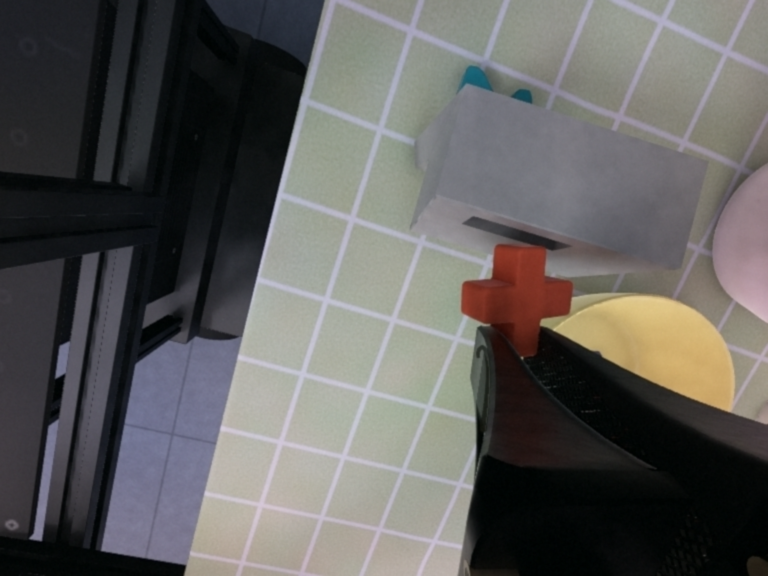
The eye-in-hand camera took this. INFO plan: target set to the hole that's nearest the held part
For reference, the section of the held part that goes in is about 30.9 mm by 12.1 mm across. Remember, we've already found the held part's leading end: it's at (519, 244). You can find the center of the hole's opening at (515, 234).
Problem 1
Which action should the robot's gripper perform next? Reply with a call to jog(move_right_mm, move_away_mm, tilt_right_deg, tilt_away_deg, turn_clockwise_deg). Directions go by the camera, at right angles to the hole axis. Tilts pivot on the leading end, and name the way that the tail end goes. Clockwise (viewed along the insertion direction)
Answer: jog(-2.1, 4.6, -11, -18, -18)
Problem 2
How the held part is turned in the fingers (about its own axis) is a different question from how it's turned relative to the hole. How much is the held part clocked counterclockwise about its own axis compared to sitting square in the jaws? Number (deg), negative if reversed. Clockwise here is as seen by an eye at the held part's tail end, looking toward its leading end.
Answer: -19
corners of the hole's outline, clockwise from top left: (461, 224), (473, 215), (574, 246), (551, 251)
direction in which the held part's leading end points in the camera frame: [-0.01, -0.98, -0.21]
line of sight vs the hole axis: 75°
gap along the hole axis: 3.9 mm
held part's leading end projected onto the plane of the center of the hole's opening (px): (523, 232)
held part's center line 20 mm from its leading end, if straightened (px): (501, 310)
